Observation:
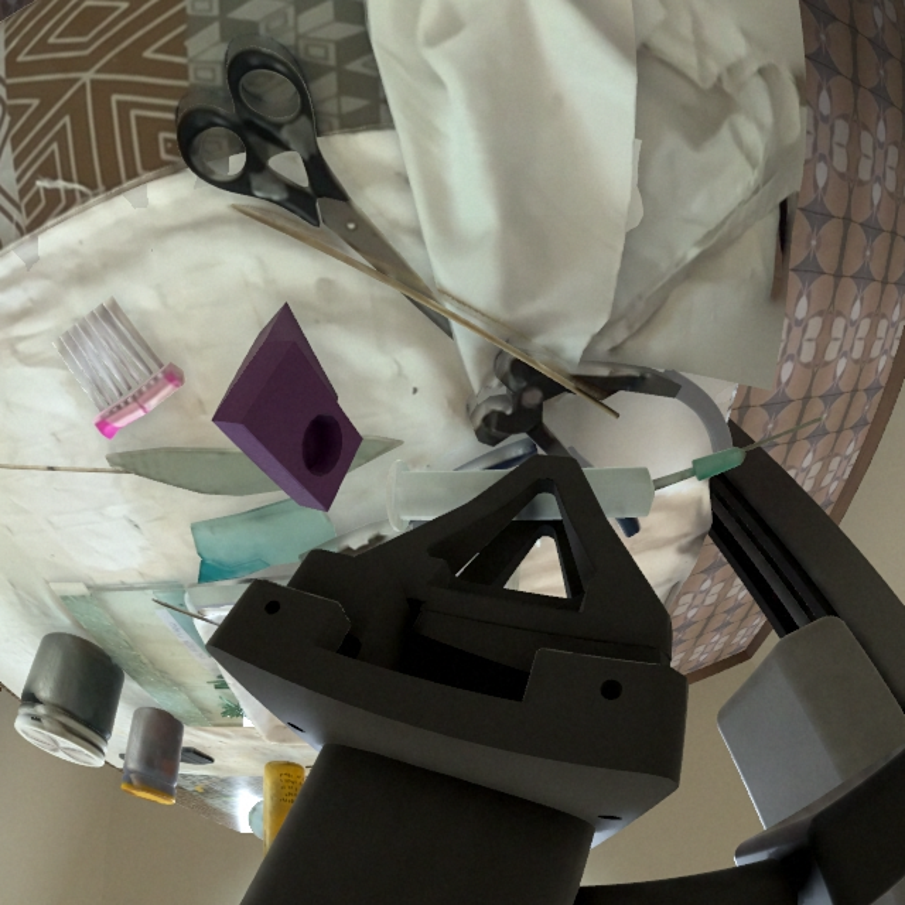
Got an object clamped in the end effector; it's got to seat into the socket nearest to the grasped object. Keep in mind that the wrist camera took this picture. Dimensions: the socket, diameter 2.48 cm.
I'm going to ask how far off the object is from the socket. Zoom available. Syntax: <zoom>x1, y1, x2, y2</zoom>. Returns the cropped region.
<zoom>210, 190, 730, 710</zoom>
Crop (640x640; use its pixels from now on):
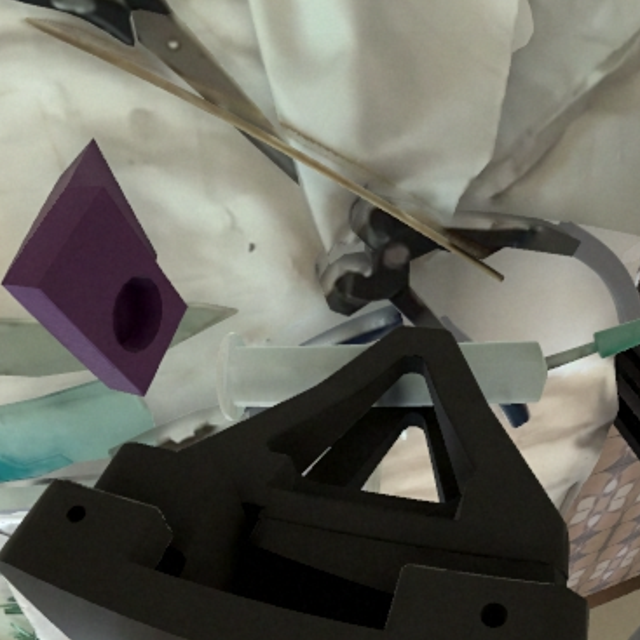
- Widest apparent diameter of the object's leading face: 87 px
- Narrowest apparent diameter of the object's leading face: 28 px
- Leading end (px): [230, 376]
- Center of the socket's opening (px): [138, 314]
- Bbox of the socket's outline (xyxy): [112, 275, 162, 352]
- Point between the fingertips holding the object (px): [424, 354]
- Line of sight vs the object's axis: 71 degrees
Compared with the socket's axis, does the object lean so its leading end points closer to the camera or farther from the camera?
Closer
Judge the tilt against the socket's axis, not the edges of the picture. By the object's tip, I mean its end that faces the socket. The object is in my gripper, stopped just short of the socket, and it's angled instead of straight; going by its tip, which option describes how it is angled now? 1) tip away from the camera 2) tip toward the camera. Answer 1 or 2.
2
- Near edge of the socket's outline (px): [113, 308]
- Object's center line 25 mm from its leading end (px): [322, 375]
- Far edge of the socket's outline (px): [161, 319]
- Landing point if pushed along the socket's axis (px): [115, 354]
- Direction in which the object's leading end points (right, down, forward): [-0.98, 0.03, 0.21]
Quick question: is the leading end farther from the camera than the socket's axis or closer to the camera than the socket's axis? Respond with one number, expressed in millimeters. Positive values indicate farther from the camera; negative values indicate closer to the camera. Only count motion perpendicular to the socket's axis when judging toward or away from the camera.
-8.2
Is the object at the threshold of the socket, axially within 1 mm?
No
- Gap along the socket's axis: 41.8 mm
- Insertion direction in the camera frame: [-0.91, -0.11, 0.40]
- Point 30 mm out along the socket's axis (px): [217, 325]
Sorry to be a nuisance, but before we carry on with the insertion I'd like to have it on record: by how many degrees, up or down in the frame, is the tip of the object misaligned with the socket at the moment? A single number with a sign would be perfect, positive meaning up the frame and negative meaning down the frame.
-9°
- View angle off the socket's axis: 50 degrees
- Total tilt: 14 degrees
